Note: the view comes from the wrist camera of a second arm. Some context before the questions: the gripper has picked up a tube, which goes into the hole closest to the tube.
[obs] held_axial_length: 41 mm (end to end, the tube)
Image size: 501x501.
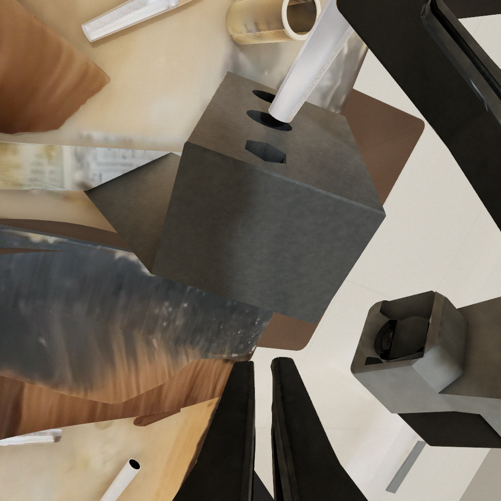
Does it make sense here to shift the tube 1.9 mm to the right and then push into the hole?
Not yet. That move goes the wrong way. Tilt the tube's tail end 9 degrees to the left and 17 degrees further from the camera, pivoting on its leading end. Shift the tube 1.9 mm to the left. Then slide it straight in.
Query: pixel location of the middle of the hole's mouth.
[269, 120]
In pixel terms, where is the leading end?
[279, 115]
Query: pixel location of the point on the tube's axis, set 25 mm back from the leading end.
[337, 21]
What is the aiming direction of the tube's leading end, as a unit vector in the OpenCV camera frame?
[-0.41, 0.50, 0.76]
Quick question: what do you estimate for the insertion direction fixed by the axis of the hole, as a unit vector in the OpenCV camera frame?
[-0.33, 0.76, 0.56]
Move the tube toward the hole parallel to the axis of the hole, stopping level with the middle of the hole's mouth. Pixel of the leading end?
[276, 124]
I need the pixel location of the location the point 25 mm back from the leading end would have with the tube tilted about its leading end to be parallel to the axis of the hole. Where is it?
[322, 4]
